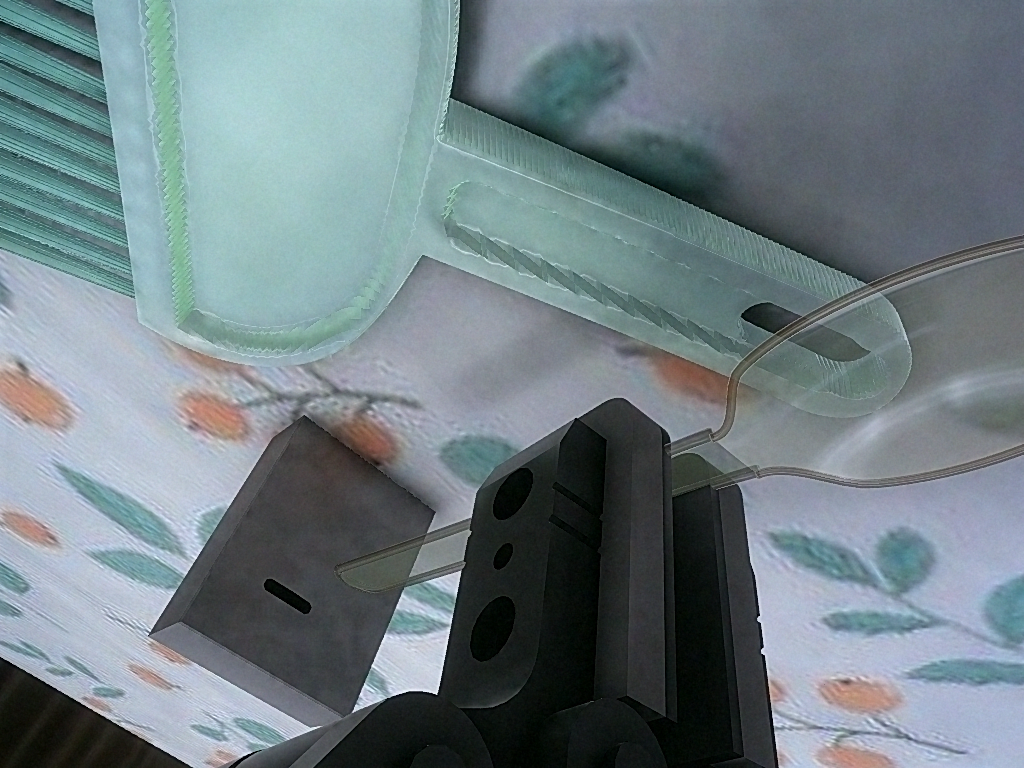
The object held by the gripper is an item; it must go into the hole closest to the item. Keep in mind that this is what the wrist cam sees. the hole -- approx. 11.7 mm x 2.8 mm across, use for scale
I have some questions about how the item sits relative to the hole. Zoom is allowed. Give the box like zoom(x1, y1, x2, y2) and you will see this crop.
zoom(200, 460, 470, 730)
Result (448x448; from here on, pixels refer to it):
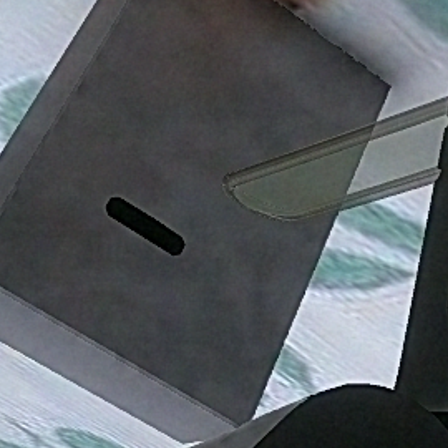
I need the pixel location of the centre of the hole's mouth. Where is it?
(146, 226)
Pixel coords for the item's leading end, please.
(246, 204)
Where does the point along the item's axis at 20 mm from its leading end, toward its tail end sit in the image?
(345, 169)
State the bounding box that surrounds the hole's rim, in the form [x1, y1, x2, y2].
[106, 197, 184, 255]
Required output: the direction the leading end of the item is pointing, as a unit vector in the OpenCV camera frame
[-0.65, 0.35, 0.68]
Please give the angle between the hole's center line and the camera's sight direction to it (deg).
27.7
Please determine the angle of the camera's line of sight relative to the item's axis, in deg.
31.3
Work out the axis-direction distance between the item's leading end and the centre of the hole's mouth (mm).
26
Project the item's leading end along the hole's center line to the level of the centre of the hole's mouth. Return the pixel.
(140, 246)
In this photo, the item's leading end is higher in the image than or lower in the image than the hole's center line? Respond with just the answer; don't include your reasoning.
lower
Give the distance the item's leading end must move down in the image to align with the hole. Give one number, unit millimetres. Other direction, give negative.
-2
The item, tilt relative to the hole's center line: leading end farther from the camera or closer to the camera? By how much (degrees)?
0.3° farther
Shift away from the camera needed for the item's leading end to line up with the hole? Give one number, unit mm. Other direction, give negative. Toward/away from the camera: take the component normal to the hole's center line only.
2
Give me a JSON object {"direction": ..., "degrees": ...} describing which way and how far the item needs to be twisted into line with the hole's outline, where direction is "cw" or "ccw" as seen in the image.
{"direction": "cw", "degrees": 6.3}
